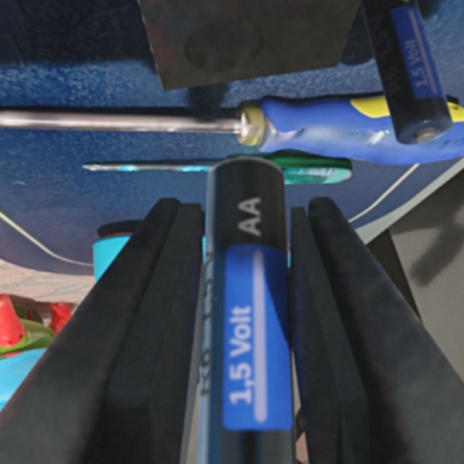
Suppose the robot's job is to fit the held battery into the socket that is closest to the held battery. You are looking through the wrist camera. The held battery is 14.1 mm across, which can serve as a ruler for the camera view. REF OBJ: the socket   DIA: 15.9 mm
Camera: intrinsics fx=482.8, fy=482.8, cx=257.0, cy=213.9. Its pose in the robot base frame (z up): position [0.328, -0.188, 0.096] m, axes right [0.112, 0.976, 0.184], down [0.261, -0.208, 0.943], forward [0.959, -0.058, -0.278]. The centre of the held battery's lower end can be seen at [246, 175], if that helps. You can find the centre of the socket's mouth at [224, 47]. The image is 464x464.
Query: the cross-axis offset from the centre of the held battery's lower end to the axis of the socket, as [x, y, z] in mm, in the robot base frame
[-1.4, 0.7, 0.0]
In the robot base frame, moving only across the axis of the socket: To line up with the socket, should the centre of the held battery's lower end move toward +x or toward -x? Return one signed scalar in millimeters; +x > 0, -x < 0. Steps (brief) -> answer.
Move to the right ≈ 0.6 mm, along [0.06, 1.00, 0.00]
Move further from the camera ≈ -1.5 mm, along [1.00, -0.06, 0.00]
x: 0.6 × 0.06 + -1.5 × 1.0 = -1.5 mm
=> -1.5
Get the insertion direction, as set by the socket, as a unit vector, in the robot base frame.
[0.00, 0.00, -1.00]
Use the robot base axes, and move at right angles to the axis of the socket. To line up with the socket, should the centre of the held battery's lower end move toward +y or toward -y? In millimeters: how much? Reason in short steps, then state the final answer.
Move to the right ≈ 0.6 mm, along [0.06, 1.00, 0.00]
Move further from the camera ≈ -1.5 mm, along [1.00, -0.06, 0.00]
y: 0.6 × 1.0 + -1.5 × -0.06 = 0.7 mm
=> +y, 0.7 mm
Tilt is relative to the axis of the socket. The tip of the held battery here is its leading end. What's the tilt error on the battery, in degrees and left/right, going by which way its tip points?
9° right
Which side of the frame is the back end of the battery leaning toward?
Left
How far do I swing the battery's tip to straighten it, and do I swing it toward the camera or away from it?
10°, toward the camera
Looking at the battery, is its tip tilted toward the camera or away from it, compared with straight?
away
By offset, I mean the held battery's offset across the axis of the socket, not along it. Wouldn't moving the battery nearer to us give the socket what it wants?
Yes
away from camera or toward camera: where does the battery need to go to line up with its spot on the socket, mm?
toward camera, 1.5 mm
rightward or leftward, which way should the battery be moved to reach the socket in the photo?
rightward
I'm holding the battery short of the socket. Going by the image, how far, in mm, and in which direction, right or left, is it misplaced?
0.6 mm, left
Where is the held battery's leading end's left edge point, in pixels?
[207, 177]
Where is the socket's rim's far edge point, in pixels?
[228, 69]
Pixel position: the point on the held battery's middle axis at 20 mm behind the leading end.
[246, 279]
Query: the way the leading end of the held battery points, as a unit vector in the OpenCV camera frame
[-0.01, -0.90, 0.43]
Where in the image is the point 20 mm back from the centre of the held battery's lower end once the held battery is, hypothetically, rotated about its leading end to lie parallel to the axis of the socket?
[266, 282]
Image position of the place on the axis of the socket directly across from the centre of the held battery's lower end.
[248, 171]
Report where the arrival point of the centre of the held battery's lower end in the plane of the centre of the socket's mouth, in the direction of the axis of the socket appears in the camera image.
[222, 52]
